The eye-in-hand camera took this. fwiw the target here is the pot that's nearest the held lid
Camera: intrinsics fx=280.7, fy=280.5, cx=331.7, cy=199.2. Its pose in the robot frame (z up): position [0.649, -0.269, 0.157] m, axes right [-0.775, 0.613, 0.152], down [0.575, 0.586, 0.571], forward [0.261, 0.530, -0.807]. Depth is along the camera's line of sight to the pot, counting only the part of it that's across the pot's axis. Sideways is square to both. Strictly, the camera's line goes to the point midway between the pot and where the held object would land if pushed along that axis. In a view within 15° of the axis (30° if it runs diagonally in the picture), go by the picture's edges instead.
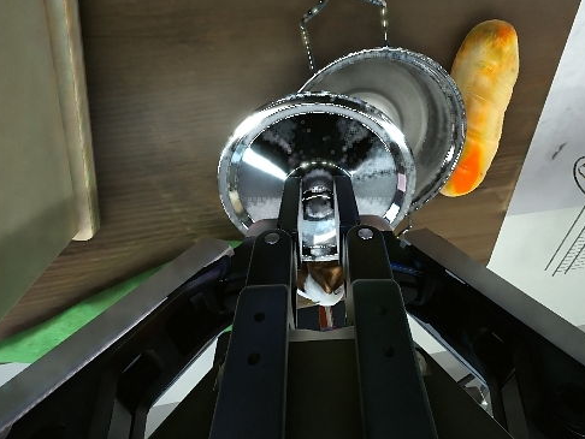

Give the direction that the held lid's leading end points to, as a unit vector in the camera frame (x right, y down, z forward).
[-0.06, -0.57, 0.82]
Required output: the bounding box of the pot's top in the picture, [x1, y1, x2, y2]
[276, 46, 467, 229]
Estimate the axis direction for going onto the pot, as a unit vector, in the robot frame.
[0.00, 0.00, -1.00]
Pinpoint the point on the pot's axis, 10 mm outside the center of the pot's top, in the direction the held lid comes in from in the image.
[379, 164]
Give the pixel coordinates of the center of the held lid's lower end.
[318, 190]
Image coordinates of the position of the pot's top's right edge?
[467, 118]
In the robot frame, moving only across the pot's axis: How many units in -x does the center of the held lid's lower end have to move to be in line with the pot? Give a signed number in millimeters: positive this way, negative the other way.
+32.0
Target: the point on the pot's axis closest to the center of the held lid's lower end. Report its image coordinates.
[377, 161]
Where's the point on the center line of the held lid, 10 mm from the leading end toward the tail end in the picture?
[318, 201]
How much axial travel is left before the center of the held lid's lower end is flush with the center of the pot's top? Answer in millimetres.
6.8 mm
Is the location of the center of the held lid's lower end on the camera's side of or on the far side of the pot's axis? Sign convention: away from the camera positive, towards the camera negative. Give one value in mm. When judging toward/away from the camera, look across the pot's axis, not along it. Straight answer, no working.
+2.8
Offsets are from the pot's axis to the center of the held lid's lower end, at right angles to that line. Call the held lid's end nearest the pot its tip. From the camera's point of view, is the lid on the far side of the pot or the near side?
The far side
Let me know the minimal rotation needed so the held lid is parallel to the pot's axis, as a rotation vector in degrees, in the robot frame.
[-4, -4, 0]
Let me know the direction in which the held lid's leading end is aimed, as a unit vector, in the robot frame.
[-0.07, 0.06, -1.00]
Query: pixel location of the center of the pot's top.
[373, 155]
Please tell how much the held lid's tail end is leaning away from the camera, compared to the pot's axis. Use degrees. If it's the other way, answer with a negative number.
-2.1
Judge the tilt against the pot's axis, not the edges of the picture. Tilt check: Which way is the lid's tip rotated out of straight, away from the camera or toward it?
The tip is rotated 2.1° away from the camera.
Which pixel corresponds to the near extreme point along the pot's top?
[343, 55]
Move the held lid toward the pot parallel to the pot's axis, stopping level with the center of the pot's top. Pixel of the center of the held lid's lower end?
[317, 183]
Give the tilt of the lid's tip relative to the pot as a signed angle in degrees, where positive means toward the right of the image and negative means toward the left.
+5.0°
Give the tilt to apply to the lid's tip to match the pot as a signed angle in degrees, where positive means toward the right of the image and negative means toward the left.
-5.0°
